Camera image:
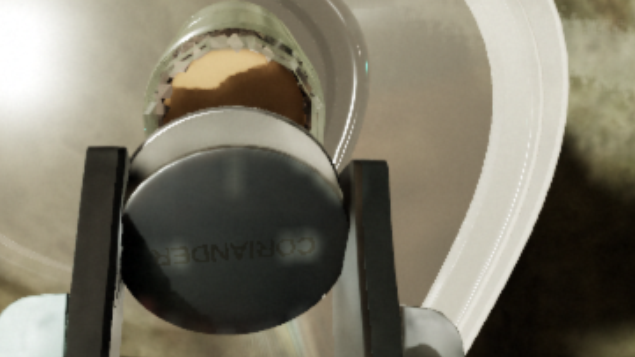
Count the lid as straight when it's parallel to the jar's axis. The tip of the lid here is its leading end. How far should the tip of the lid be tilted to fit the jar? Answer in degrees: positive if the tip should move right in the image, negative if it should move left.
+2.8°
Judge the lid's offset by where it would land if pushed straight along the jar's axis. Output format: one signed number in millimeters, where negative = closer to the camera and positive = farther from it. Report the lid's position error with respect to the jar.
13
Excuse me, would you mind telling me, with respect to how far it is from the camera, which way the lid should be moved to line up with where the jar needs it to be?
Nearer the camera
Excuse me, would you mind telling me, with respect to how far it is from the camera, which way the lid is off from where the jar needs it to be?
Too far from the camera
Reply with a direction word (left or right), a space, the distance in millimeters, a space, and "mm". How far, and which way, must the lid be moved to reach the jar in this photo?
right 1 mm
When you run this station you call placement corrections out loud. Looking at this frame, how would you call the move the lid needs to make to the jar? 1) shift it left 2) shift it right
2
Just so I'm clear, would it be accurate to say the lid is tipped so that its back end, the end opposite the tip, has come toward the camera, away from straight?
No
